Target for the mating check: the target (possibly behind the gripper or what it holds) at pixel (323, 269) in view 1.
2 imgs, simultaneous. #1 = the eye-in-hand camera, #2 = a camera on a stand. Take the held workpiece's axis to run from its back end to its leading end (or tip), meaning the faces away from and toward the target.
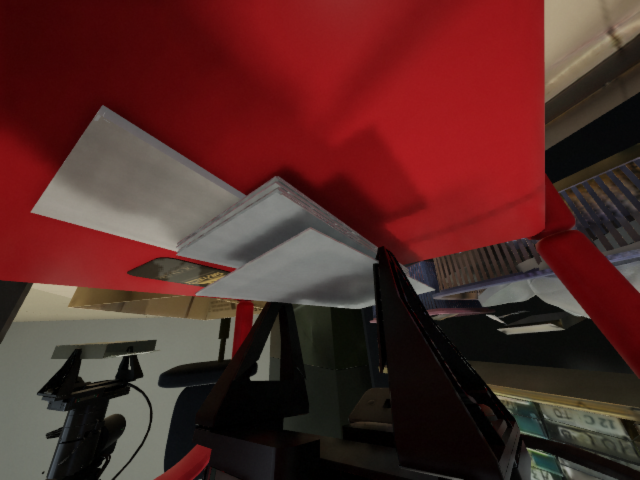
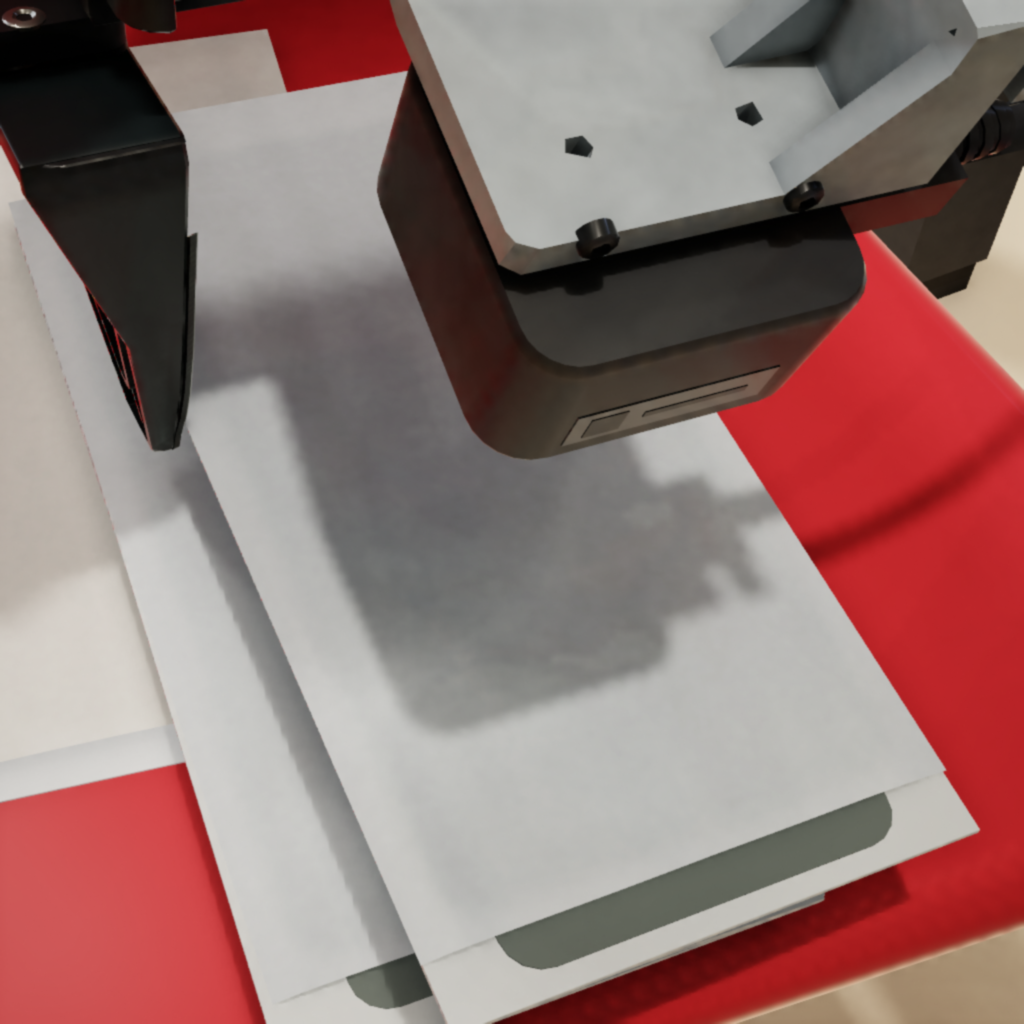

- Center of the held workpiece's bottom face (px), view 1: (348, 290)
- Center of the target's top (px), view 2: (368, 489)
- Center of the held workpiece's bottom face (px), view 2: (471, 448)
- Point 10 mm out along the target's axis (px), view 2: (368, 453)
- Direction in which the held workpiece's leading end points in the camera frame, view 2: [-0.14, 0.60, 0.79]
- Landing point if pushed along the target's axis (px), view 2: (466, 511)
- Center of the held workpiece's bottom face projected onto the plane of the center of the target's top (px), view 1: (346, 267)
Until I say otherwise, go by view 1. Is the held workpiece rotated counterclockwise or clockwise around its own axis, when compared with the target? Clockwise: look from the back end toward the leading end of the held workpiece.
Counterclockwise
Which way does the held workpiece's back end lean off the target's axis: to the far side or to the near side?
Near side
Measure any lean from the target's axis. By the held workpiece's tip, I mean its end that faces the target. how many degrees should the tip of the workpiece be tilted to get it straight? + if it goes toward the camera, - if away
+2°
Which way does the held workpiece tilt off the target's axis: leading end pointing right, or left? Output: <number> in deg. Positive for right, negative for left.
-4
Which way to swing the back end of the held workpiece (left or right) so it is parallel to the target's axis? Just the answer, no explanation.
Left
